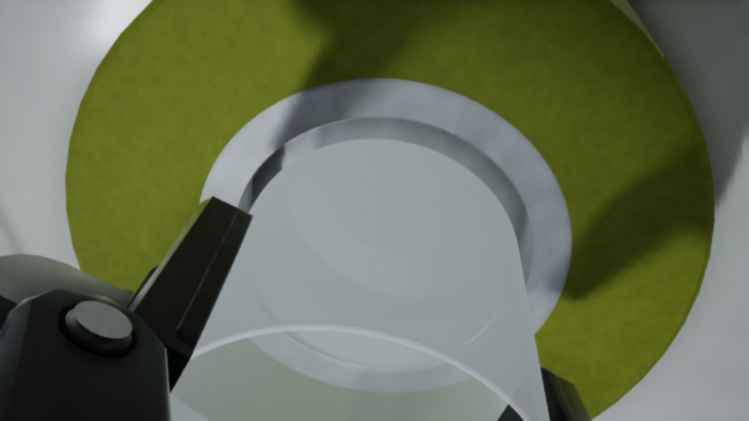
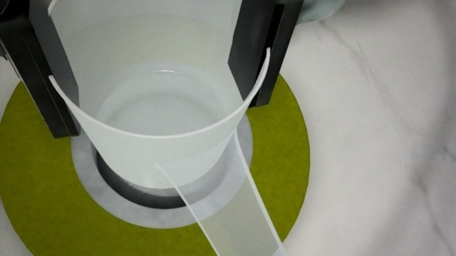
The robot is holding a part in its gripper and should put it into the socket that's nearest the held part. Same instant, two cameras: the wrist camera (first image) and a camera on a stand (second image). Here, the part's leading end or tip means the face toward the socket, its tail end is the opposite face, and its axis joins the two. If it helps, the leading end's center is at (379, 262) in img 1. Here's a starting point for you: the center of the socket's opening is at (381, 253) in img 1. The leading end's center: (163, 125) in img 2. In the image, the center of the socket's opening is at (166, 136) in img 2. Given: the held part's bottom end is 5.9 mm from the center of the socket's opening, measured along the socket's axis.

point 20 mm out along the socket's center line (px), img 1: (372, 331)
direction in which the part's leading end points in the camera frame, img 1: [0.10, -0.47, 0.87]
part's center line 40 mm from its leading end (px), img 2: (161, 56)
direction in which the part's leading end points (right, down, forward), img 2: [-0.15, 0.39, 0.91]
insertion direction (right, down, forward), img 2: [-0.20, 0.37, 0.91]
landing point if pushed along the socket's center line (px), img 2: (162, 131)
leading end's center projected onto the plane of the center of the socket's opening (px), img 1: (382, 241)

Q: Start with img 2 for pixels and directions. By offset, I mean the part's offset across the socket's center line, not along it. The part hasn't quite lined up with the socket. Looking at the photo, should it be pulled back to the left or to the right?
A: It should be pulled back to the right.

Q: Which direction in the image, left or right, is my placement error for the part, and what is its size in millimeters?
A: Left, 1.5 mm

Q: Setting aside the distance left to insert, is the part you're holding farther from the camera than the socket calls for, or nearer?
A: Farther

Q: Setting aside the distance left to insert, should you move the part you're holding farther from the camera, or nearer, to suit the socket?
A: Nearer

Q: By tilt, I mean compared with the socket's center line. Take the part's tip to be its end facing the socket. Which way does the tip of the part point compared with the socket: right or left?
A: Right

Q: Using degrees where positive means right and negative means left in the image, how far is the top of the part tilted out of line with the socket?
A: -3°

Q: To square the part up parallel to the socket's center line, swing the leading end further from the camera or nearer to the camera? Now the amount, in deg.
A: further, 1°
